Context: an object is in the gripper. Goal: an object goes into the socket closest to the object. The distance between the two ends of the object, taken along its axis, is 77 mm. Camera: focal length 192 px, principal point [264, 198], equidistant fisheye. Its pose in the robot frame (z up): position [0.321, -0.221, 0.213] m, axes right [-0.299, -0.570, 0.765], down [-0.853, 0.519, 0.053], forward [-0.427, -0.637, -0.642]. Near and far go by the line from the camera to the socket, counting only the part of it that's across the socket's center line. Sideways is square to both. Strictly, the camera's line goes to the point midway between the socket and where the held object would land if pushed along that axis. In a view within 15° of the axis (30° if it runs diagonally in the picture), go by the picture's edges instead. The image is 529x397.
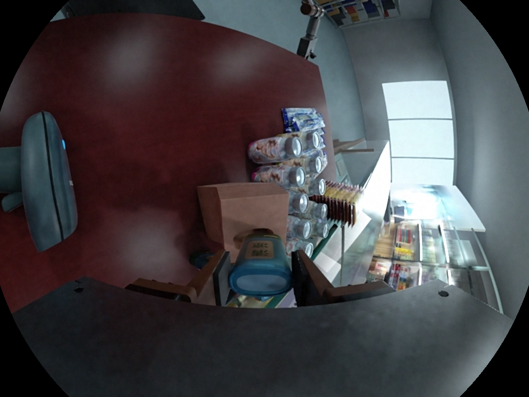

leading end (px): [262, 243]
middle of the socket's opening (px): [253, 239]
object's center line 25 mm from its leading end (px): [262, 252]
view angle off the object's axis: 19°
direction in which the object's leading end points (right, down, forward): [0.00, -0.10, 1.00]
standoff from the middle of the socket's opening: 7.5 mm
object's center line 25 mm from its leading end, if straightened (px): [271, 258]
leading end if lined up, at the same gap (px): [255, 243]
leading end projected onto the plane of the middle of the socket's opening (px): [260, 239]
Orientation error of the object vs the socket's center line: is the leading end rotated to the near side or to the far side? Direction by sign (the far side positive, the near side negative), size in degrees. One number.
21
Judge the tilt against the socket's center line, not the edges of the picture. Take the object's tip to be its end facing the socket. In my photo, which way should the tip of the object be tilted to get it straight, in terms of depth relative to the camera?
Toward the camera
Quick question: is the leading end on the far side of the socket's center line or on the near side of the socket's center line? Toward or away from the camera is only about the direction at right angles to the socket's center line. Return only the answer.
far side
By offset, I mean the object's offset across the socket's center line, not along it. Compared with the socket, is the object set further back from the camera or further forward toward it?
Further back
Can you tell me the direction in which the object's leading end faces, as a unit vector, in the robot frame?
[-0.34, -0.69, -0.64]
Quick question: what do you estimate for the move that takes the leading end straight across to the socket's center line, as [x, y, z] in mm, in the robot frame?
[3.2, 5.2, -3.6]
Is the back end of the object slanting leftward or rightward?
It slants leftward.
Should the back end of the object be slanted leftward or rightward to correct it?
It should be slanted rightward.
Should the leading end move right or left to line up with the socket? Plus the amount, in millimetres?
6.1 mm left
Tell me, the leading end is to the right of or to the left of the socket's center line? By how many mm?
6.1 mm right
